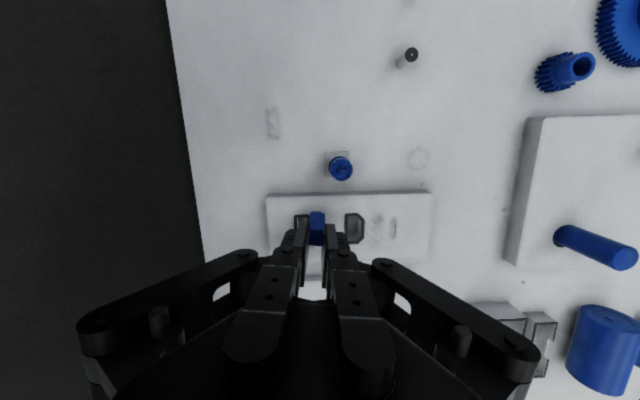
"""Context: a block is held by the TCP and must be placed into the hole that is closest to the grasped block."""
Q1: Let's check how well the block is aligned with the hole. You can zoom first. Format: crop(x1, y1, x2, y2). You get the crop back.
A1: crop(250, 160, 350, 260)
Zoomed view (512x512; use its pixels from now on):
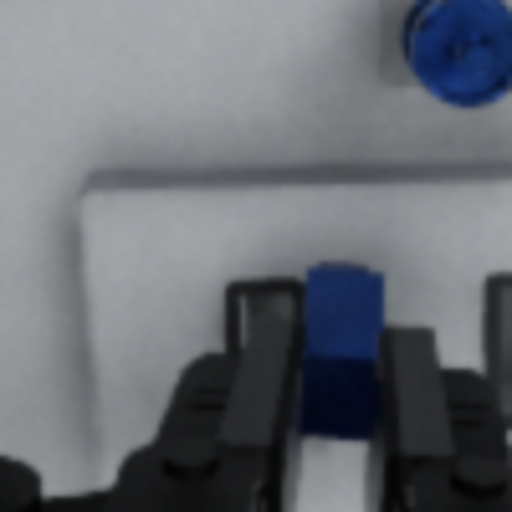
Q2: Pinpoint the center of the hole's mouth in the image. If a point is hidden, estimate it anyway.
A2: [269, 361]
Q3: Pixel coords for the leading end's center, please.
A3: [338, 327]
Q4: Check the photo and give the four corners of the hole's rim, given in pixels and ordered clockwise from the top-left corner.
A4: [238, 295], [294, 293], [299, 425], [245, 427]
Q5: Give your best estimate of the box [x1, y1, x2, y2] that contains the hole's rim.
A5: [238, 293, 299, 427]
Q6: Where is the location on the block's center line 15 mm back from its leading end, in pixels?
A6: [338, 363]
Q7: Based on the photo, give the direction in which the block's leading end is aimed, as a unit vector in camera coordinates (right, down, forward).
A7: [-0.02, -0.20, 0.98]
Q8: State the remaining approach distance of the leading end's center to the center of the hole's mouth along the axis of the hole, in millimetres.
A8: 6.2 mm
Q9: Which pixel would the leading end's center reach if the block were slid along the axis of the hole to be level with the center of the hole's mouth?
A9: [338, 312]
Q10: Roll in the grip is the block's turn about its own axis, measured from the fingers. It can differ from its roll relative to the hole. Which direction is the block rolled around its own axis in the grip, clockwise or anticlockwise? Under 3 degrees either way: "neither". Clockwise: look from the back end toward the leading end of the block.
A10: neither
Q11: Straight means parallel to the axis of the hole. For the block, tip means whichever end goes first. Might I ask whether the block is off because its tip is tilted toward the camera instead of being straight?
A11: No
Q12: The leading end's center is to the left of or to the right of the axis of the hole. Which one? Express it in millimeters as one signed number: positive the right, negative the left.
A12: 9.2
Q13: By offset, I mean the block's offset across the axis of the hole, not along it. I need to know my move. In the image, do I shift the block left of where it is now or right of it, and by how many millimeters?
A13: Left of it, 9.2 mm
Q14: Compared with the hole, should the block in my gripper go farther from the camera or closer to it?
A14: It should go farther from the camera.
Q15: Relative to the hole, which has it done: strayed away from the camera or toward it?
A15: toward
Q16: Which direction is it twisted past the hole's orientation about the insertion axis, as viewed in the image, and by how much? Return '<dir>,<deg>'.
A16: clockwise,6
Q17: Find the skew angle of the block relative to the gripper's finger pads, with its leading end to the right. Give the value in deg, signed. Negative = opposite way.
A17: -1
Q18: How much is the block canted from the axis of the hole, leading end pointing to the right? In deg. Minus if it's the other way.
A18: 0
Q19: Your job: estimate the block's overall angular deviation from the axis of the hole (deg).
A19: 3
